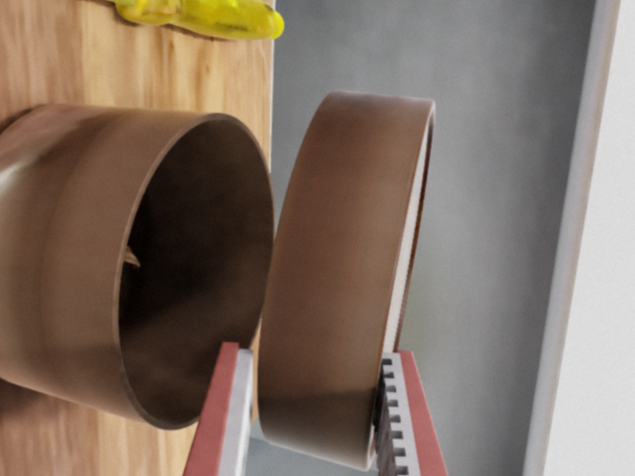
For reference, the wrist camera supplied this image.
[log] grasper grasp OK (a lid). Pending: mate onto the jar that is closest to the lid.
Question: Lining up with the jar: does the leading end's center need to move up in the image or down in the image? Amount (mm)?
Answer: Down, 6.5 mm
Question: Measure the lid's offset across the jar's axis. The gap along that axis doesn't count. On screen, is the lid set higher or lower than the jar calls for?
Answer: higher
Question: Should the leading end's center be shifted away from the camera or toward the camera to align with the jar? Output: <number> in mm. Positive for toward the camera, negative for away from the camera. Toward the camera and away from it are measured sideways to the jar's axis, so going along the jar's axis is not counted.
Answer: -7.4
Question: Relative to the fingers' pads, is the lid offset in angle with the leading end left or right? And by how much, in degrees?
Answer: Left, 76 degrees
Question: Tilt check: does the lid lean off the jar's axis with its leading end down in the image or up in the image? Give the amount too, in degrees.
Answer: Up, 1 degree
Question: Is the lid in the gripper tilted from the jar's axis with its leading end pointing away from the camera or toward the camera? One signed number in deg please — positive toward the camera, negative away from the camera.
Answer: 8
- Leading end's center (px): [313, 266]
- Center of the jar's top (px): [212, 271]
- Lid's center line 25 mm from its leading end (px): [401, 282]
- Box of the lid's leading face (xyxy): [257, 89, 350, 444]
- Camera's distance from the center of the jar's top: 20.0 cm
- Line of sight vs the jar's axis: 63 degrees
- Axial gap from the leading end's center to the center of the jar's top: 34.5 mm
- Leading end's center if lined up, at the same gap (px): [317, 290]
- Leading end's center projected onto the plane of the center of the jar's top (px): [205, 248]
